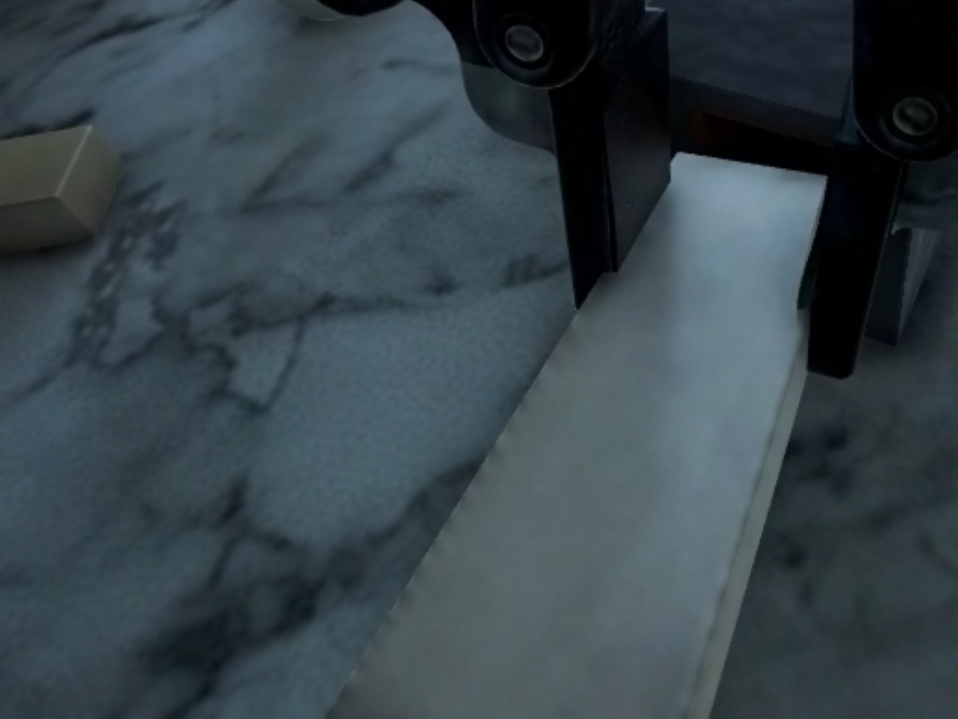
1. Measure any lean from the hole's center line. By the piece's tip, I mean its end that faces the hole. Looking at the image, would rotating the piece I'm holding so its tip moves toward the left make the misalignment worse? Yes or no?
Yes
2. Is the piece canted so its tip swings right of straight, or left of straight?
Left
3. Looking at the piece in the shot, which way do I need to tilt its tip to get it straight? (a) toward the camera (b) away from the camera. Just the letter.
a
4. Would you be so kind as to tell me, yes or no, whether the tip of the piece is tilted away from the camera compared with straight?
Yes
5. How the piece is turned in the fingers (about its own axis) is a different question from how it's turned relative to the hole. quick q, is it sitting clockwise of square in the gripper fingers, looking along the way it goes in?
no
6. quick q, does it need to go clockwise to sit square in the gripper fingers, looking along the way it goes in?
yes
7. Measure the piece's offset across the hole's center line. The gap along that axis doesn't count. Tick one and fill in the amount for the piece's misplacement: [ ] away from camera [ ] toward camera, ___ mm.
Toward camera, 2.0 mm
